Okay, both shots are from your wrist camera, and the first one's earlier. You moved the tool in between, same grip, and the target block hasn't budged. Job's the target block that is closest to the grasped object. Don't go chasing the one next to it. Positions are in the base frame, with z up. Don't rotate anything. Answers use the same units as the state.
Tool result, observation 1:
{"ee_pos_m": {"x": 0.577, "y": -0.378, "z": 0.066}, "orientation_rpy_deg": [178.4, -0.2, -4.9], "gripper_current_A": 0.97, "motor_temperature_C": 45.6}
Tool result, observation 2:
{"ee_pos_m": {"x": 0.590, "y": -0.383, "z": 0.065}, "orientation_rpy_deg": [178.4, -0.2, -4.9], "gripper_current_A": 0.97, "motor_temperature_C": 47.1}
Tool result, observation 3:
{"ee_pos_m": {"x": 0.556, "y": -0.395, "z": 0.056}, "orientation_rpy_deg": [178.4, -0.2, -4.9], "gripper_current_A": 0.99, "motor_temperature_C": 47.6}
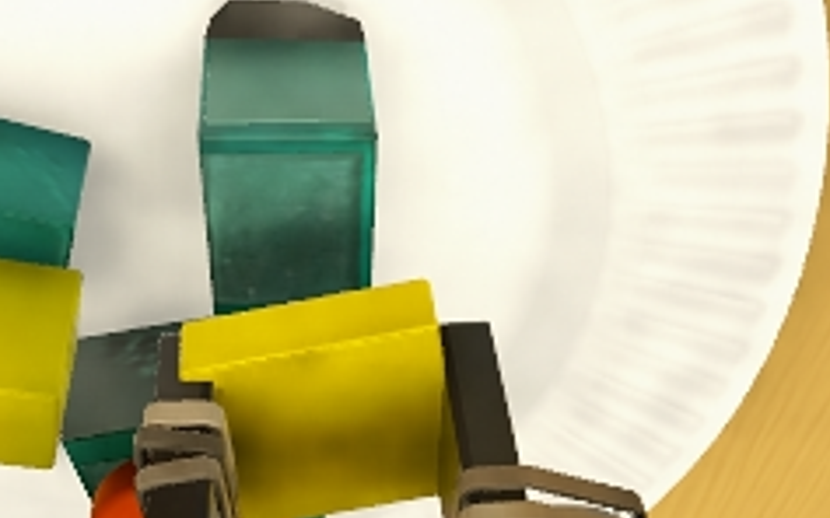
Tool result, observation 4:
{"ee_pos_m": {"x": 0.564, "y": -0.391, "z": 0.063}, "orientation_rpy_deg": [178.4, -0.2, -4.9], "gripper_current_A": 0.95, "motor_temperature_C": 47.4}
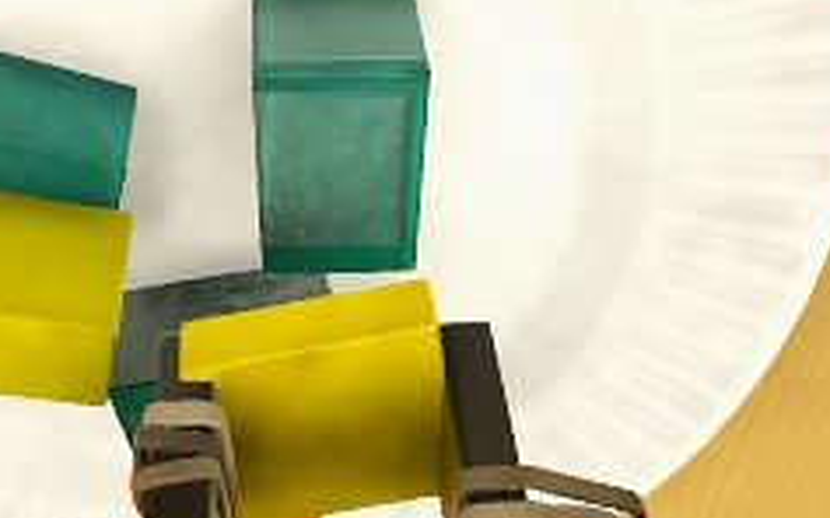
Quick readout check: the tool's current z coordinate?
0.063 m
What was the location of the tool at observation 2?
{"x": 0.590, "y": -0.383, "z": 0.065}
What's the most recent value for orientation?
[178.4, -0.2, -4.9]
